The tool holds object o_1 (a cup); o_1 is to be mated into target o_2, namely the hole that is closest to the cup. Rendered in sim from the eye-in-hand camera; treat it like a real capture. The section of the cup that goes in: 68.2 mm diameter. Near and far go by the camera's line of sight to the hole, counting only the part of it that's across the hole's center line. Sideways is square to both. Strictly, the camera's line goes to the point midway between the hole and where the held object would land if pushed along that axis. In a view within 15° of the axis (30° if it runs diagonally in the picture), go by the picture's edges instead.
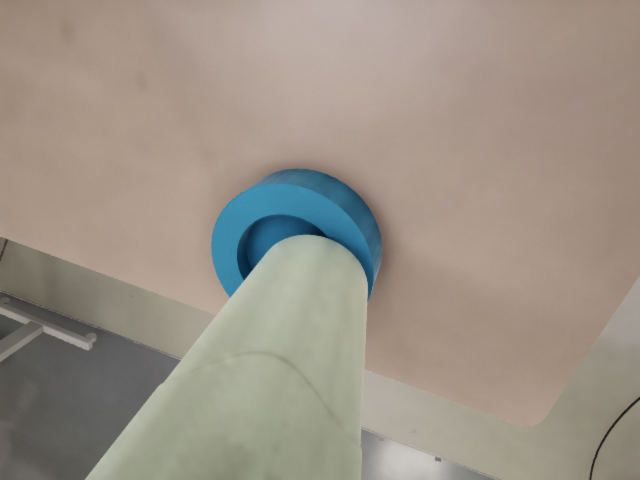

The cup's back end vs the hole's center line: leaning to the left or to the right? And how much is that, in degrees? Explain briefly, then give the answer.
Leading end at (312, 282)
50 mm back along its center line: (292, 336)
If it were straight, that would be at (283, 331)
The difference has a component of 10.9 px to the right
At about 1.99 px/mm, that's 10.9 / 1.99 = 5.5 mm
Its back end leans asin(5.5 / 50) = 6° that way, so its leading end points to the left
Final answer: Right, 6°
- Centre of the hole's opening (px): (288, 266)
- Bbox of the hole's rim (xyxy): [237, 214, 342, 314]
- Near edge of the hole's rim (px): (314, 225)
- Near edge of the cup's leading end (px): (340, 243)
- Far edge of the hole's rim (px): (264, 303)
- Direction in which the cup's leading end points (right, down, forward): [0.19, -0.46, 0.87]
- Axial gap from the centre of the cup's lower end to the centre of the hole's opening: 3.0 mm
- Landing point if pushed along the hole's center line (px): (314, 279)
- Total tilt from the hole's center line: 6°
